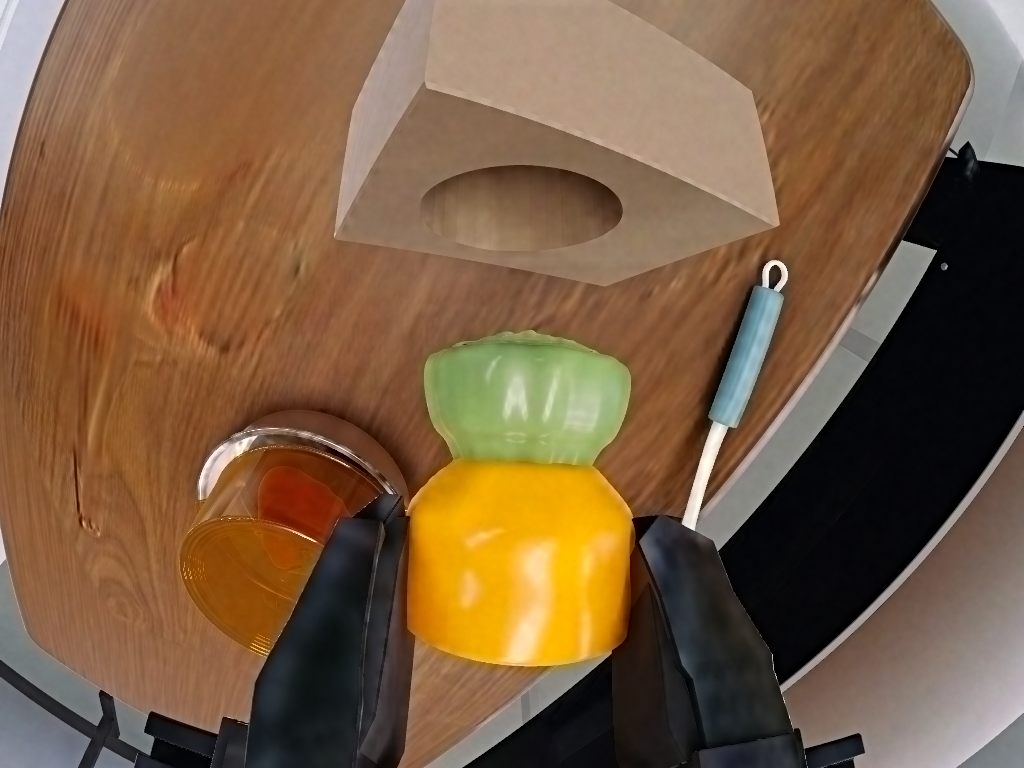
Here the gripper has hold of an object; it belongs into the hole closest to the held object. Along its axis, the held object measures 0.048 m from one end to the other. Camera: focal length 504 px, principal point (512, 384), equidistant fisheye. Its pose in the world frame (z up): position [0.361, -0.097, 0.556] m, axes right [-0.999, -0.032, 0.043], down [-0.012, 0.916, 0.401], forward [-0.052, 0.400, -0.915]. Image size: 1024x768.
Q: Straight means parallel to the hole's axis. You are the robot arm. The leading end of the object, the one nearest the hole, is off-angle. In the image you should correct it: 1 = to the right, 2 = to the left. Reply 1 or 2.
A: 2
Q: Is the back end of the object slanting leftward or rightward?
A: It slants leftward.
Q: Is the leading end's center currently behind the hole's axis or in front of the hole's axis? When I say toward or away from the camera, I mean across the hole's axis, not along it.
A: in front
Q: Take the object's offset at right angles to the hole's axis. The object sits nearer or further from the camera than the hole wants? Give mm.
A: Nearer, 6.9 mm.
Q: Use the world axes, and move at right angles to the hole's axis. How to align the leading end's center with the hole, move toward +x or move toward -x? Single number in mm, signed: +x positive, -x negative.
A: +1.8
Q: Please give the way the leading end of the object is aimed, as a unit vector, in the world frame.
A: [-0.07, -0.87, -0.50]
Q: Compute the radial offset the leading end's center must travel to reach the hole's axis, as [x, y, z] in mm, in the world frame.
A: [1.8, 3.5, -6.2]
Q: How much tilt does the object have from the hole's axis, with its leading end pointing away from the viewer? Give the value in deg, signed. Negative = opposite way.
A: +1
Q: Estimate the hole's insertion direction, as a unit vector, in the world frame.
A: [0.00, -0.87, -0.49]
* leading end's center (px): (534, 337)
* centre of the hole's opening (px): (520, 216)
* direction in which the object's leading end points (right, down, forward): [0.07, -0.99, 0.11]
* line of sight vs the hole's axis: 65°
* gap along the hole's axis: 24.7 mm
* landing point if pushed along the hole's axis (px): (533, 200)
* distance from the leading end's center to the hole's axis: 7.3 mm
